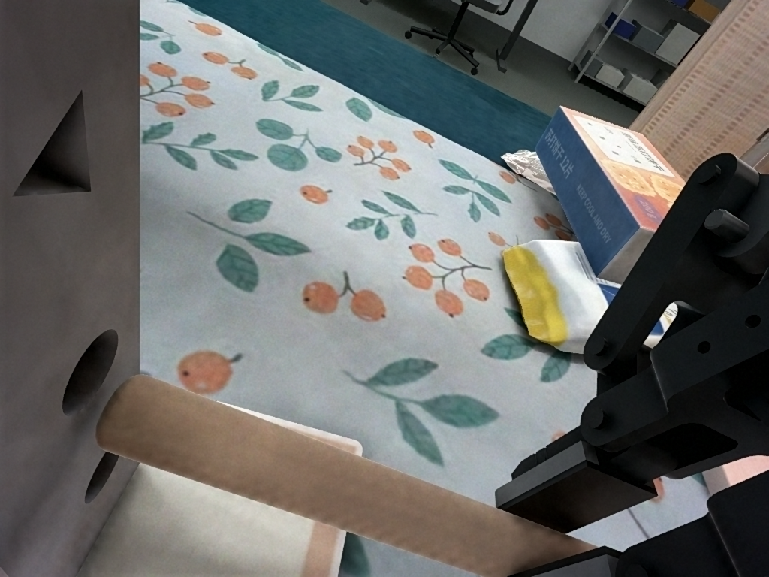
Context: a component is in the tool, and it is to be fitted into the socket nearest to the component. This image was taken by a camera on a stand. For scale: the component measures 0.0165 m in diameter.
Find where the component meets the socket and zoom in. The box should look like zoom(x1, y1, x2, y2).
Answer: zoom(0, 167, 410, 577)
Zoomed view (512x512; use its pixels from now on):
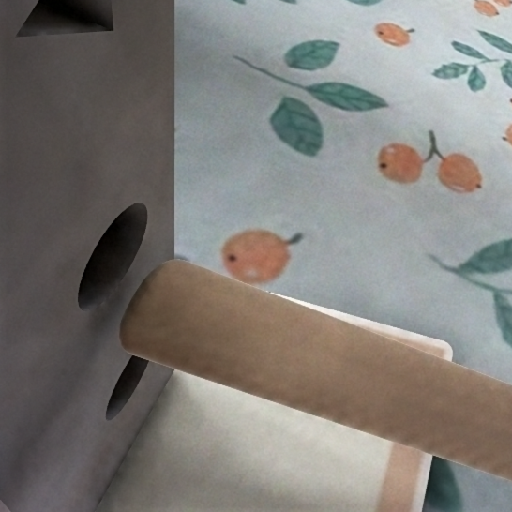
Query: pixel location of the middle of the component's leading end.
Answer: [132, 296]
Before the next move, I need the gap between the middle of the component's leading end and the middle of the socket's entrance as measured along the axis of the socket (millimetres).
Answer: 2.6
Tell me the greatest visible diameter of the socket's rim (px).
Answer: 122
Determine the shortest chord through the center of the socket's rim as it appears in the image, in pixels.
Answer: 40
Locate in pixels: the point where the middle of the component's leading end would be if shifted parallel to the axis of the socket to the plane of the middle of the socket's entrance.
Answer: [117, 291]
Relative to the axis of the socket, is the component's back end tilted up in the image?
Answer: no
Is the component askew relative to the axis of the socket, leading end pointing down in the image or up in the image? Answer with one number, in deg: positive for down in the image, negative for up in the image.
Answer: -3
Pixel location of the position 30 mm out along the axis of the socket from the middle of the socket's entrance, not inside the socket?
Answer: [301, 314]
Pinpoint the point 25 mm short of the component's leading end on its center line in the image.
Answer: [274, 347]
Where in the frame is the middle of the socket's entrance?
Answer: [115, 255]
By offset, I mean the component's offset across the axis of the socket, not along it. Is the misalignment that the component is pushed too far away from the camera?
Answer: Yes
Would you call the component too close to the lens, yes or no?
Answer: No
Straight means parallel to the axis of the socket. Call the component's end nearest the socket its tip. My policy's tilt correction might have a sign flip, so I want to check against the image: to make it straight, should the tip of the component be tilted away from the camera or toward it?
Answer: The tip should be tilted away from the camera.
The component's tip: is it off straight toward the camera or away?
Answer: Toward, by 6°.
